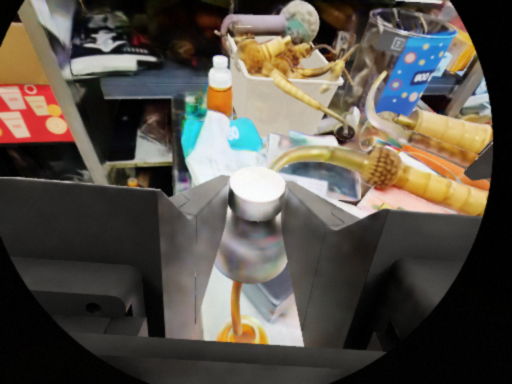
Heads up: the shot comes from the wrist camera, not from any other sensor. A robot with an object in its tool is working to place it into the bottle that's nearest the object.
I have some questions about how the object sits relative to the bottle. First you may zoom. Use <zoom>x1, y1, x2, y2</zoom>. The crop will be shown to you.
<zoom>180, 280, 280, 380</zoom>
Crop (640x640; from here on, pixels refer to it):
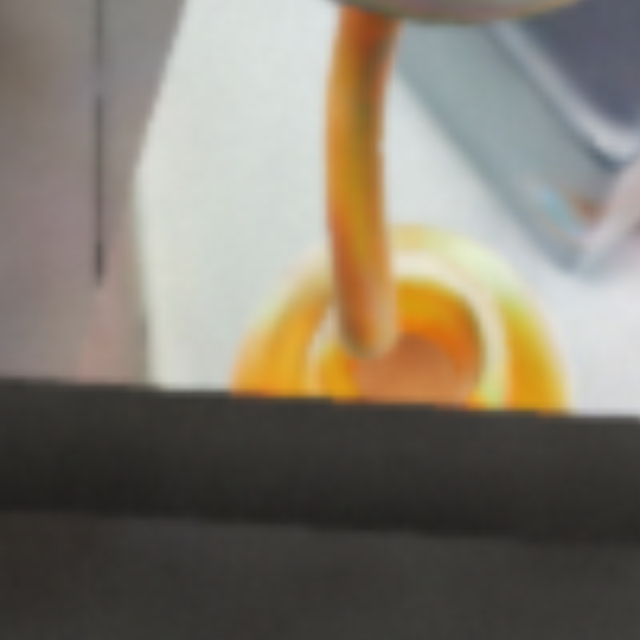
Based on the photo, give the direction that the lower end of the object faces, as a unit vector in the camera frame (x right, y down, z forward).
[-0.09, 0.77, 0.64]
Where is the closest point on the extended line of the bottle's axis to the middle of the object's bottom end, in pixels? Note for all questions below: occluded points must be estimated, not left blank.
x=419, y=326
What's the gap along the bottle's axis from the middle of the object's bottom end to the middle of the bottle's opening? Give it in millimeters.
6.7 mm
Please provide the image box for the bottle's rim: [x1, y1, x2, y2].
[348, 277, 481, 419]
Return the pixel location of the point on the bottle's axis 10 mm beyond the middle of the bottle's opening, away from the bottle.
x=421, y=315
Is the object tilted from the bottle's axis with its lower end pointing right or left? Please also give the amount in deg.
Right, 1°
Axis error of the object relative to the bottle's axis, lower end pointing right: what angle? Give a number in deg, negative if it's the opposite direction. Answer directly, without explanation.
1
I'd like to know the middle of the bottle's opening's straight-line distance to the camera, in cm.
22.3 cm
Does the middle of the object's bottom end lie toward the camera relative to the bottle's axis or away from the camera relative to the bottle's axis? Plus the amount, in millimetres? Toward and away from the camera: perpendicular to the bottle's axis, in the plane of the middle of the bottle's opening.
Toward, 1.6 mm
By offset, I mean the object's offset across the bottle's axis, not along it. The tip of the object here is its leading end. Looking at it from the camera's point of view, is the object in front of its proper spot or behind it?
front
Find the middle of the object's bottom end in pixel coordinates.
x=366, y=331
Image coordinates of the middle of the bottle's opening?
x=415, y=346
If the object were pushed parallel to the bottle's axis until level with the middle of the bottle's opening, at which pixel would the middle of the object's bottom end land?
x=363, y=352
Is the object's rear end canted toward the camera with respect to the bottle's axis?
No
